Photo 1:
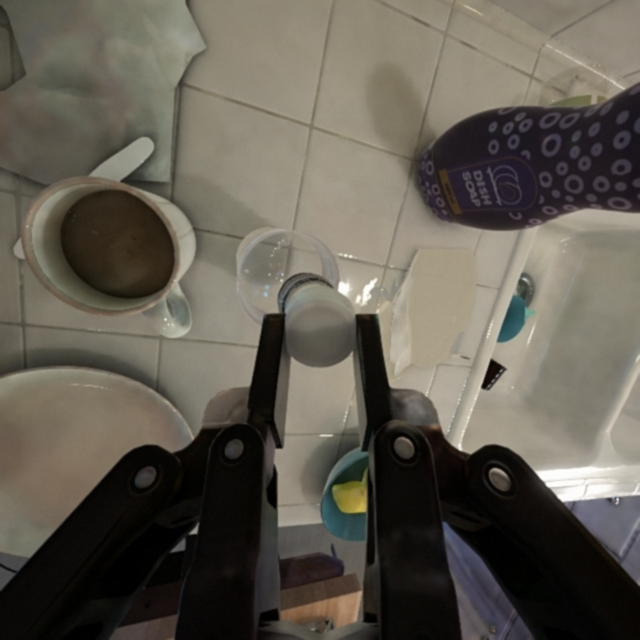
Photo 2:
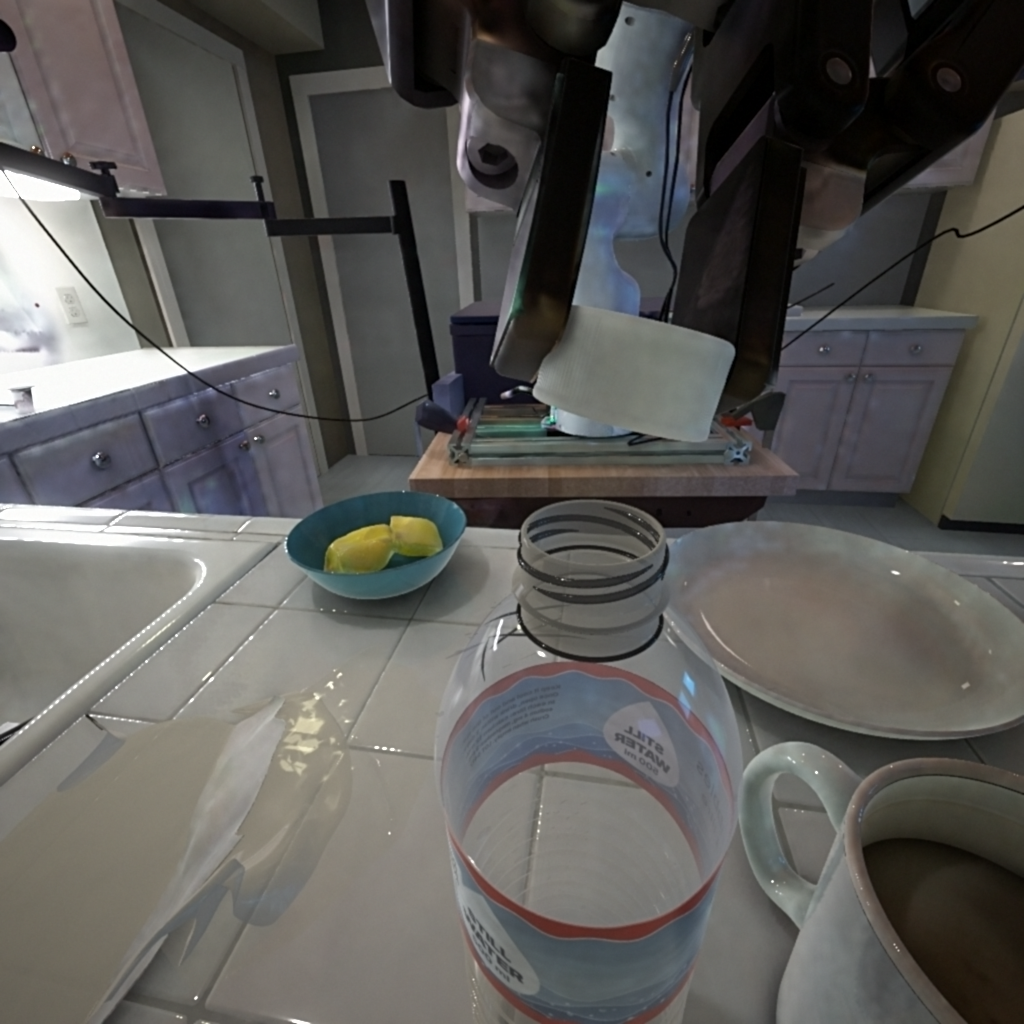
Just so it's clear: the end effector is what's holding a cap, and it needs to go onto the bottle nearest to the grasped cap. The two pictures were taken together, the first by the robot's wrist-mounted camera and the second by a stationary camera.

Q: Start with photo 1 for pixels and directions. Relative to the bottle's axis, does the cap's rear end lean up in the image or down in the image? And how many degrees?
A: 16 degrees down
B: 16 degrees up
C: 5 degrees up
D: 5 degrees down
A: D
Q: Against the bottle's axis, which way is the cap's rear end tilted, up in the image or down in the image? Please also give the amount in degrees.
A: Down, 5 degrees
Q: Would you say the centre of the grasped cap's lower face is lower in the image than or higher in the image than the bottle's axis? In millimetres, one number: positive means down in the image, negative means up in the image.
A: -2
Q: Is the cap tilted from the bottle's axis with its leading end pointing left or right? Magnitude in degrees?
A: Right, 15 degrees
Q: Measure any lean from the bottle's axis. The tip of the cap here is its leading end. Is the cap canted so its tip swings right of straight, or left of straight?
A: Right
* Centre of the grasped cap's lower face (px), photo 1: (319, 320)
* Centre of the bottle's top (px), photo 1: (313, 309)
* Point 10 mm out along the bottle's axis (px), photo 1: (319, 316)
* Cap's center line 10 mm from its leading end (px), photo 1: (319, 332)
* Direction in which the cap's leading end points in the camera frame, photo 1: [0.00, -0.39, 0.92]
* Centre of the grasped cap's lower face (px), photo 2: (617, 415)
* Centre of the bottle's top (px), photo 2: (592, 528)
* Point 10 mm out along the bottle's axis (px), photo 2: (594, 472)
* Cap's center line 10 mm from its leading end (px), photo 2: (638, 345)
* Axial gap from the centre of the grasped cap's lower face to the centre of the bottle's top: 20 mm
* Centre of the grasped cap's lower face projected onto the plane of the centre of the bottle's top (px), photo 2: (610, 532)
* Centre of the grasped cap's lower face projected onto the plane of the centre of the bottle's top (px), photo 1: (307, 306)
